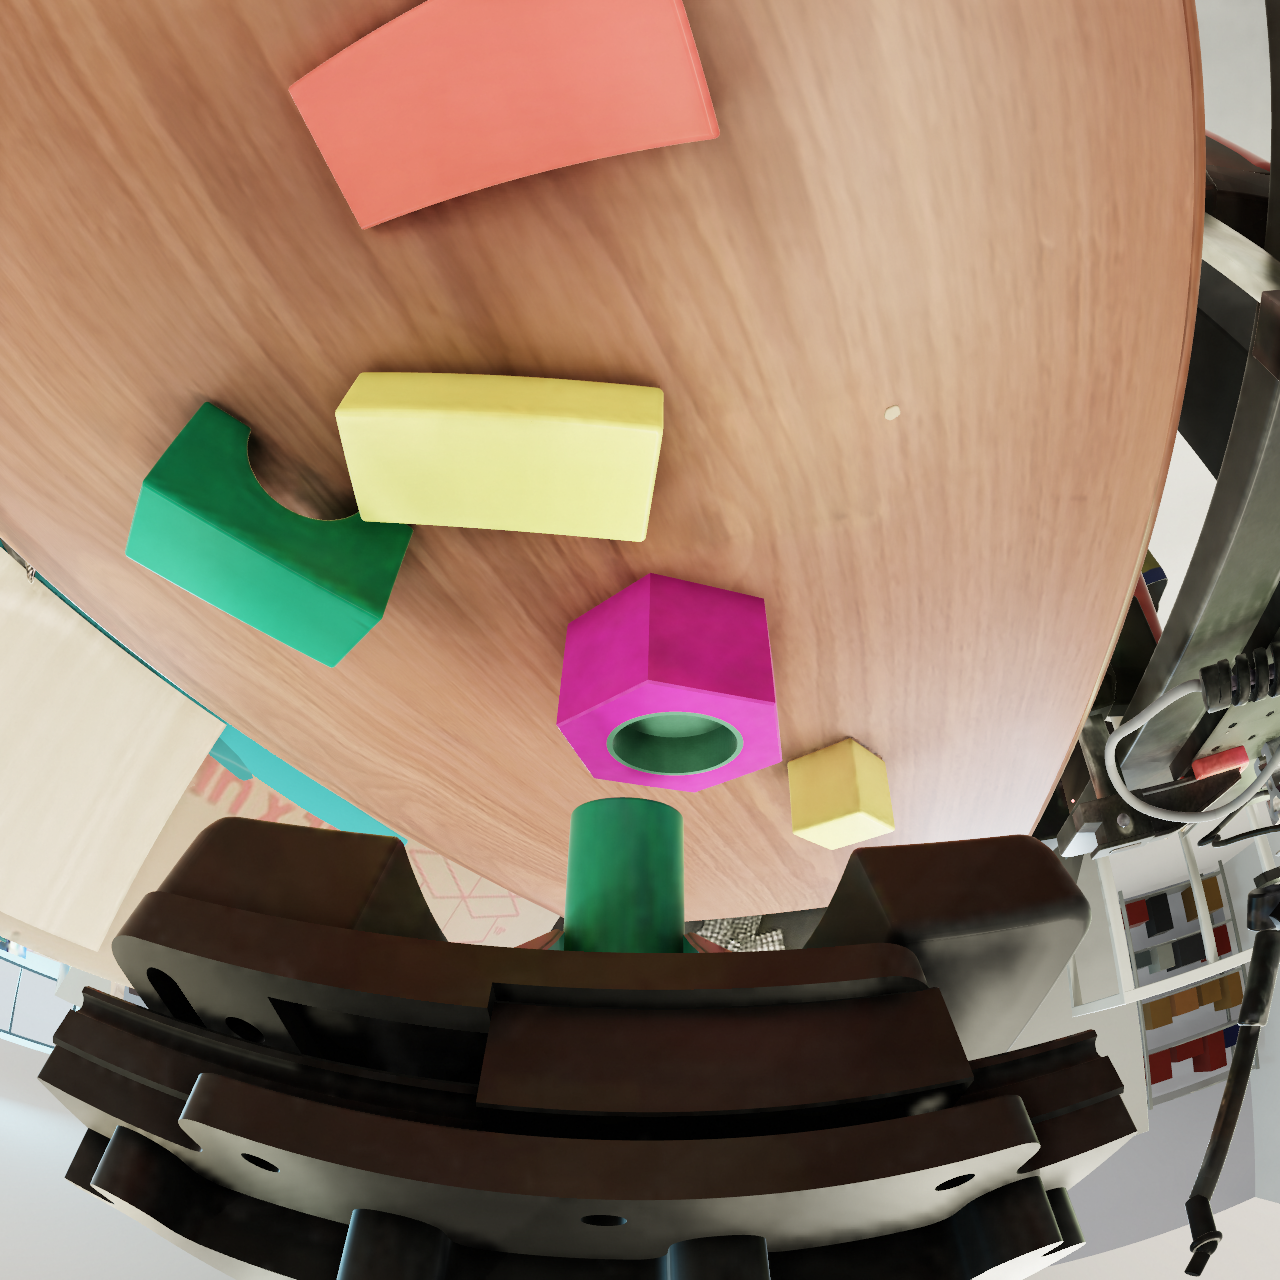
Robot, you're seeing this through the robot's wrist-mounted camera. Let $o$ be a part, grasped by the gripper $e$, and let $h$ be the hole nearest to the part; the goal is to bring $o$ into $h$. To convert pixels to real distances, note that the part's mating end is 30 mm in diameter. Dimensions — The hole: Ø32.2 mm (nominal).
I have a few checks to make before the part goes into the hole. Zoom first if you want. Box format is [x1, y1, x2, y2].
[450, 550, 870, 970]
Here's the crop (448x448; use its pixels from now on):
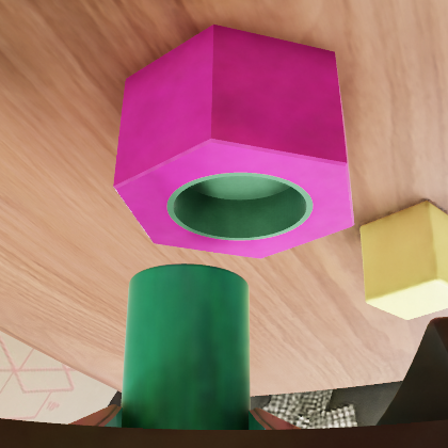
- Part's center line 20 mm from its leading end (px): [186, 362]
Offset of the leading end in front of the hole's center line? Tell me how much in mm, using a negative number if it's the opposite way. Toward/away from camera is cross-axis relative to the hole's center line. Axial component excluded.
-14.1
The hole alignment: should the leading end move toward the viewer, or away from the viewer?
Toward
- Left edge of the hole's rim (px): [172, 208]
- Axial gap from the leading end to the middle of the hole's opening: 14.2 mm
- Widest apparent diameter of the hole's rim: 133 px
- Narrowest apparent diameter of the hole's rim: 62 px
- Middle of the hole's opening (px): [239, 209]
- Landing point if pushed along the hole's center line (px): [190, 233]
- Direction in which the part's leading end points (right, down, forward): [0.02, -0.81, 0.59]
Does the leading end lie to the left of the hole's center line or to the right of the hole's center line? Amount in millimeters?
12.0 mm left
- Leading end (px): [188, 285]
